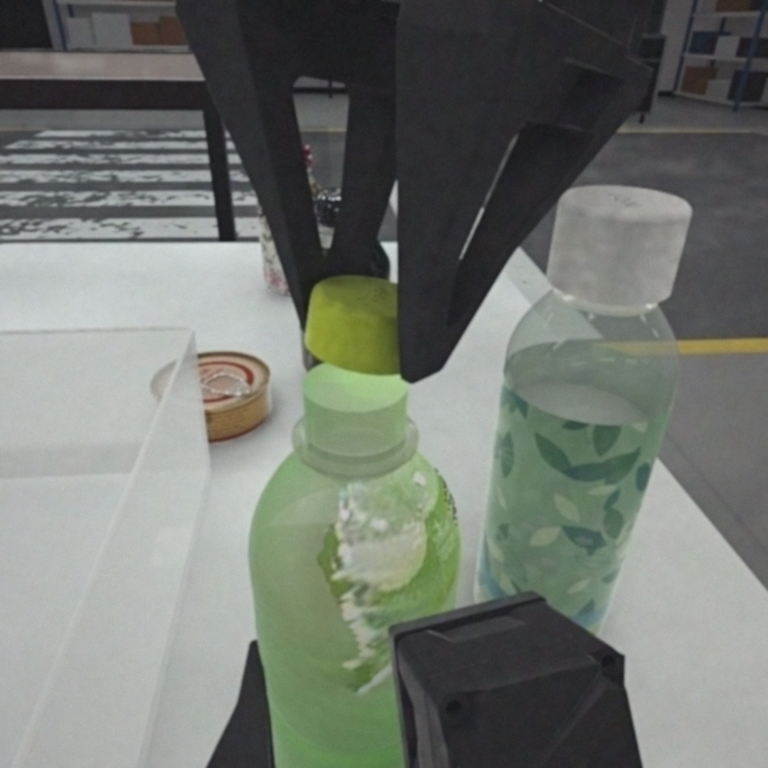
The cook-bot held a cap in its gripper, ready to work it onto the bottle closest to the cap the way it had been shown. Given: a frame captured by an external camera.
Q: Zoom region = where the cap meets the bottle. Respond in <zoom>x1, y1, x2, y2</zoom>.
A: <zoom>260, 270, 480, 490</zoom>
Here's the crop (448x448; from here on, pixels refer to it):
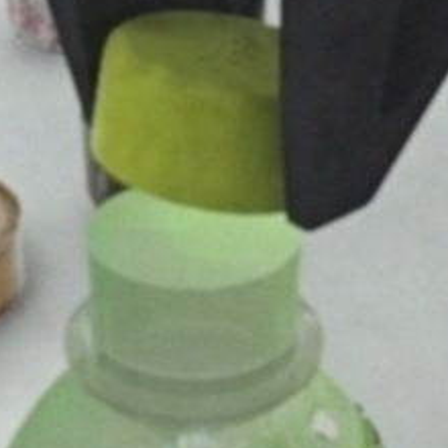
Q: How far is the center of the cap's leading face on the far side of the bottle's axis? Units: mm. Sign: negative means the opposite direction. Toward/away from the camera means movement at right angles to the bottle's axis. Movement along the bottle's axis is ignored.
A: 8
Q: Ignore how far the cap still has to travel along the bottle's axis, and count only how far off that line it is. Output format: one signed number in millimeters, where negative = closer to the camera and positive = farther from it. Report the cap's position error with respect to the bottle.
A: 8
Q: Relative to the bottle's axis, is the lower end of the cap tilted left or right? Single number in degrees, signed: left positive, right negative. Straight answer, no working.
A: 9
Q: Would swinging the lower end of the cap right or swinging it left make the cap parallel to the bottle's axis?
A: Right
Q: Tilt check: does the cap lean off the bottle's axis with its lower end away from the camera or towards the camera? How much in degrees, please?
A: 3° towards
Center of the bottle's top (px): (194, 229)
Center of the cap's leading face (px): (214, 157)
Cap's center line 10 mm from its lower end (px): (228, 81)
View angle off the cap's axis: 66°
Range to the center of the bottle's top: 14.7 cm
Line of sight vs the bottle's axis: 59°
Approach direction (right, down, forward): [-0.02, 0.86, 0.51]
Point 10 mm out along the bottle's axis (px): (193, 154)
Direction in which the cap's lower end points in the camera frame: [-0.17, 0.87, 0.45]
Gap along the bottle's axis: 6 mm
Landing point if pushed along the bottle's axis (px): (214, 197)
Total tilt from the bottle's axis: 10°
